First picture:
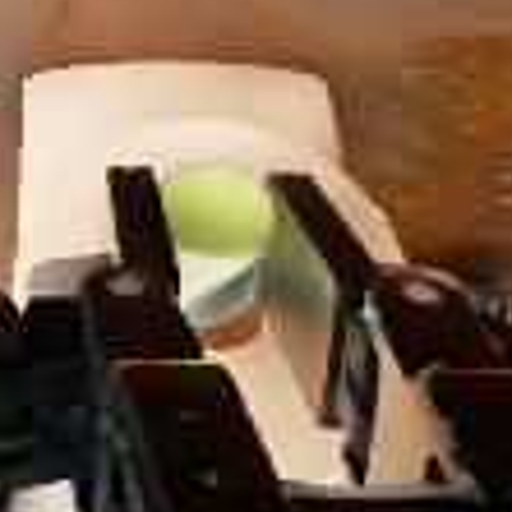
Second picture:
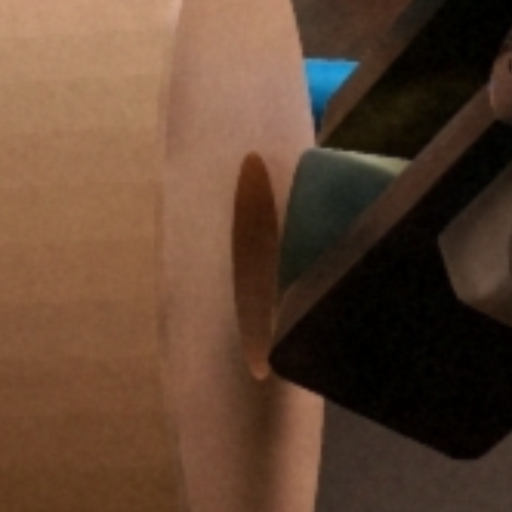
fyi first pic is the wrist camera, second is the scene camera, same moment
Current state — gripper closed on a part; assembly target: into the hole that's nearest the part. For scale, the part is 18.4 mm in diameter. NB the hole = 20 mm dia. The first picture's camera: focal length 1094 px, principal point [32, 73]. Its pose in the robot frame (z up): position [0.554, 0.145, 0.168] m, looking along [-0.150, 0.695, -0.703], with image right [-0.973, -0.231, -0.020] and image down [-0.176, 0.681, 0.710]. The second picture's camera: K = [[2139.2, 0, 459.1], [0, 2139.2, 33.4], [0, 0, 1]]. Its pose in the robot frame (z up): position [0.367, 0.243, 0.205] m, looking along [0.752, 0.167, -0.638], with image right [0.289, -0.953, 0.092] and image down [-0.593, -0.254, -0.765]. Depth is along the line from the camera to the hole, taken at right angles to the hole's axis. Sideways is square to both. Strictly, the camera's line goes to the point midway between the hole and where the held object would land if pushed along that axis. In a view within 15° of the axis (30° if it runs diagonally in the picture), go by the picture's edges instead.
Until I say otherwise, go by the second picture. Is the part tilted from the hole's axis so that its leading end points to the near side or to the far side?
Near side
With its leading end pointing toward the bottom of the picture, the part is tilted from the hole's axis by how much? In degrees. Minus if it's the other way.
-10
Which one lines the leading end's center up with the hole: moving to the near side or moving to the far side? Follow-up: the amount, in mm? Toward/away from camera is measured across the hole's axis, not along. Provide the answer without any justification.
Near side, 3.0 mm
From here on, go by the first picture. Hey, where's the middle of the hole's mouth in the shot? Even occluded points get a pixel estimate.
[214, 290]
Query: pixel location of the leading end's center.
[196, 278]
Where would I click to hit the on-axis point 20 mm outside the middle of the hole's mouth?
[231, 239]
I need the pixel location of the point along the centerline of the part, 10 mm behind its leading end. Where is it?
[205, 242]
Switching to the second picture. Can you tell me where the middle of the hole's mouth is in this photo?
[257, 264]
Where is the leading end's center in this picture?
[288, 247]
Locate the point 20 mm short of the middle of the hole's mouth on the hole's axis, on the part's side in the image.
[482, 254]
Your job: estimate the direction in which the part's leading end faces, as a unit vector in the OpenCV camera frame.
[-0.99, -0.14, 0.03]
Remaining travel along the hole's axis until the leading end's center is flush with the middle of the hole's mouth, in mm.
2.2 mm
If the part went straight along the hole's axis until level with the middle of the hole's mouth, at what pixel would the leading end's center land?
[264, 248]
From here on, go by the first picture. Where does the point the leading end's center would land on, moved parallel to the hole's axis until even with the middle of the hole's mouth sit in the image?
[194, 283]
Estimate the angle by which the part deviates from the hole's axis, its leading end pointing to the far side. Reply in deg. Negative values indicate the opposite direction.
-12
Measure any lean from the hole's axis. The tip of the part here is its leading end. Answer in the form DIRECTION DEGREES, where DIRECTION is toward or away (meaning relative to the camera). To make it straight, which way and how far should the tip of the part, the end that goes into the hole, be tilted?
away 12
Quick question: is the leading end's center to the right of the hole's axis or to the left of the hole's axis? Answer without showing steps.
Left
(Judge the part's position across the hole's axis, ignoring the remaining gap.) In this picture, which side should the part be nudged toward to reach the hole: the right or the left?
It should be nudged toward the right.
